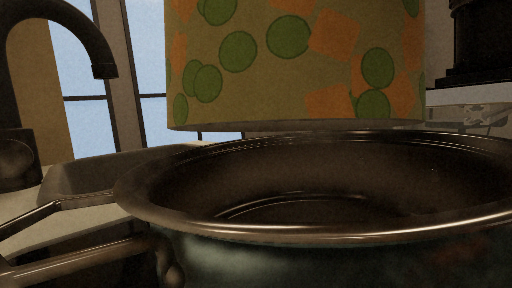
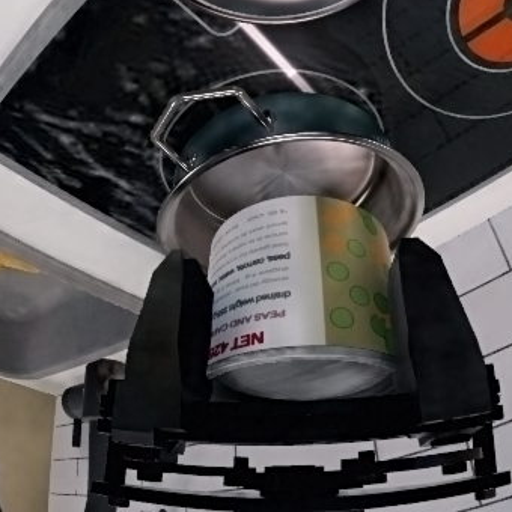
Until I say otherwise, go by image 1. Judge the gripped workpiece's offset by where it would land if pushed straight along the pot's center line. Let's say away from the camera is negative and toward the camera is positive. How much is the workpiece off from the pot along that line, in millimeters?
+2 mm
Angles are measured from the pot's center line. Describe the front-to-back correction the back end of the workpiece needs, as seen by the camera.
Leaning toward the camera
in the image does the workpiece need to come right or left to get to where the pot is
right
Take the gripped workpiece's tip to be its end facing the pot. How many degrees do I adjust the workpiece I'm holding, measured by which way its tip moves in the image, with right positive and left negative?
3°
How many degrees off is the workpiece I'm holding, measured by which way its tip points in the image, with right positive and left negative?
-3°
